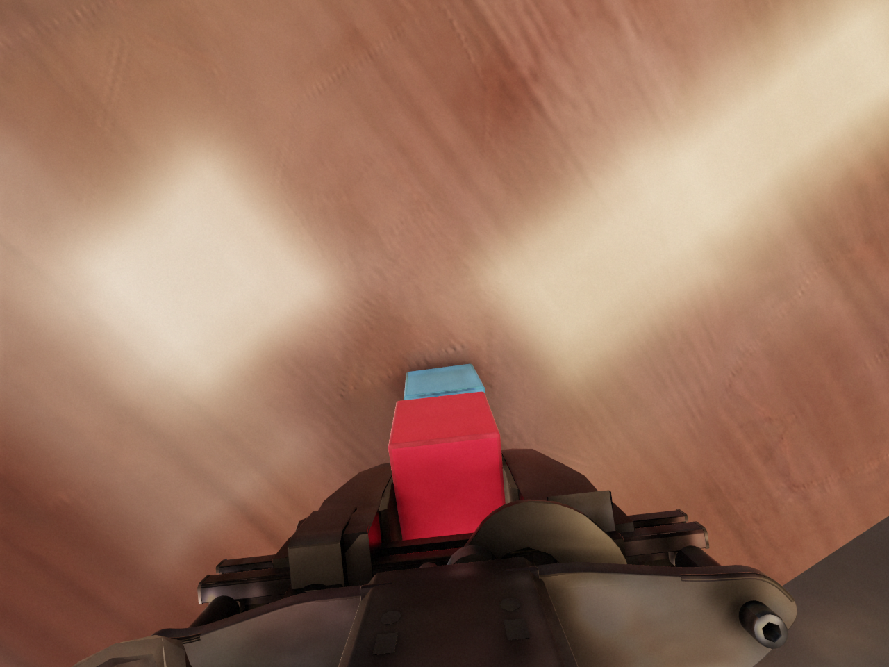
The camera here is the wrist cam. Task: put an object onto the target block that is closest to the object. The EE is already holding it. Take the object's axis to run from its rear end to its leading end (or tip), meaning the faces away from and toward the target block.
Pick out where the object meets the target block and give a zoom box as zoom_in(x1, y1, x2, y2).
zoom_in(280, 280, 590, 590)
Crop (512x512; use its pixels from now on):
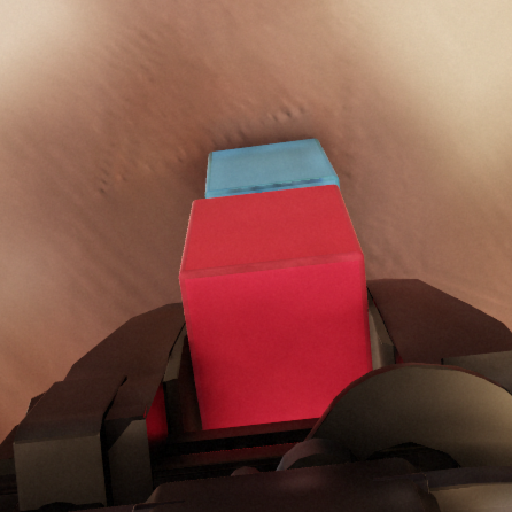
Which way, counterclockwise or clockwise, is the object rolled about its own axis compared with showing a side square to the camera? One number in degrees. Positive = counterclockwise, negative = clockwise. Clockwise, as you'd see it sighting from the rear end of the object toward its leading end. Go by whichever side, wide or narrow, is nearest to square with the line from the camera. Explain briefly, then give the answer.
Across its leading end, its midline runs from (211, 338) to (351, 322)
Square to the camera, that would run from (211, 335) to (351, 324)
So it's rolled about 2° counterclockwise
So: 2
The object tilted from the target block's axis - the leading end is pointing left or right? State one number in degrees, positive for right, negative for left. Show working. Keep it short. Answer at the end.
Leading end at (281, 330)
20 mm back along its center line: (286, 396)
If it were straight, that would be at (290, 395)
The difference has a component of 4.1 px left
At about 5.76 px/mm, that's 4.1 / 5.76 = 0.7 mm
Its rear end leans asin(0.7 / 20) = 2° that way, so its leading end points right
So: 2
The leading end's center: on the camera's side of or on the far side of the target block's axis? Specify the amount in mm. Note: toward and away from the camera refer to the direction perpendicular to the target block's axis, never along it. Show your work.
Leading end at (281, 330), target block at (288, 309)
Gap along the axis ≈ 13.4 mm
Pushed straight on, it lands at (276, 295)
Its miss has a component of 15.3 px towards the camera
Scale that way ≈ 4.06 px/mm
Offset = 15.3 / 4.06 = 3.8 mm
So: Camera's side, 3.8 mm
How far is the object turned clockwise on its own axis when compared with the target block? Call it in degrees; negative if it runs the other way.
1
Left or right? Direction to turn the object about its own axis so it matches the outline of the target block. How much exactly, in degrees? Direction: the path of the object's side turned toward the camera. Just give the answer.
Left, 1 degree
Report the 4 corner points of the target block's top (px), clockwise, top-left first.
(202, 192), (339, 172), (366, 414), (241, 433)
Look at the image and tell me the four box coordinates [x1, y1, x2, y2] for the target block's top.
[202, 172, 366, 433]
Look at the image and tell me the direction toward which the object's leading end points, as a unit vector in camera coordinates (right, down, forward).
[-0.03, -0.24, 0.97]
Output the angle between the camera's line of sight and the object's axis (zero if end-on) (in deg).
33 degrees
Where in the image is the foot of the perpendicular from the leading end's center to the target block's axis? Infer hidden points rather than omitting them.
(294, 344)
